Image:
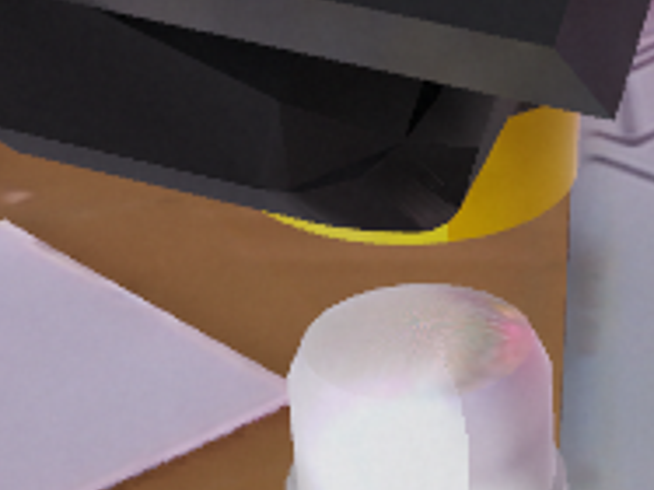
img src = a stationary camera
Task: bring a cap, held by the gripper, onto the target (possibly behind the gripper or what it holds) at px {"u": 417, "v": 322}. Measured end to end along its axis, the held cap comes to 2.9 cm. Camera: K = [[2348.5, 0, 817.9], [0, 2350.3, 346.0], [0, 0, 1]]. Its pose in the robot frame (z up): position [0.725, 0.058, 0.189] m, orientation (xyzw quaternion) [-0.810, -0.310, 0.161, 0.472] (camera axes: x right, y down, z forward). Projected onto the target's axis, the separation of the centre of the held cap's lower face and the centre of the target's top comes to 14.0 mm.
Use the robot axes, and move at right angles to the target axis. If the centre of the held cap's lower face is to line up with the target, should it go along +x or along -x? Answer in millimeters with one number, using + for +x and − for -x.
0.0
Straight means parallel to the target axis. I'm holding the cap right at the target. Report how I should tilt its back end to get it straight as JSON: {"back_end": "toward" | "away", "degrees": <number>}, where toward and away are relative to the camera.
{"back_end": "away", "degrees": 2}
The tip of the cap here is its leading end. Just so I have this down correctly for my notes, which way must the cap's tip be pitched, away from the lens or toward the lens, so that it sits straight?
Toward
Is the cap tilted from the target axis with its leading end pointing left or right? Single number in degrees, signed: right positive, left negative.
-3
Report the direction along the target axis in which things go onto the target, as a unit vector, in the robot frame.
[0.00, 0.00, -1.00]
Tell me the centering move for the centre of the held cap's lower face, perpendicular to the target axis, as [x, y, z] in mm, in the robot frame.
[0.0, 0.2, 0.0]
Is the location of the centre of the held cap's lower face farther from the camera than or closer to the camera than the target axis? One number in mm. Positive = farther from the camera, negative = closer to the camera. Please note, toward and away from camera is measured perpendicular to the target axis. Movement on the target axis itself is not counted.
-0.1
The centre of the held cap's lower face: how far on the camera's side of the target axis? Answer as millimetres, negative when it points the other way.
0.1
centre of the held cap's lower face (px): (404, 160)
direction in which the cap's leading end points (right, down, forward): [-0.08, 0.85, 0.52]
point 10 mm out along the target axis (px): (409, 207)
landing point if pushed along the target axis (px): (415, 323)
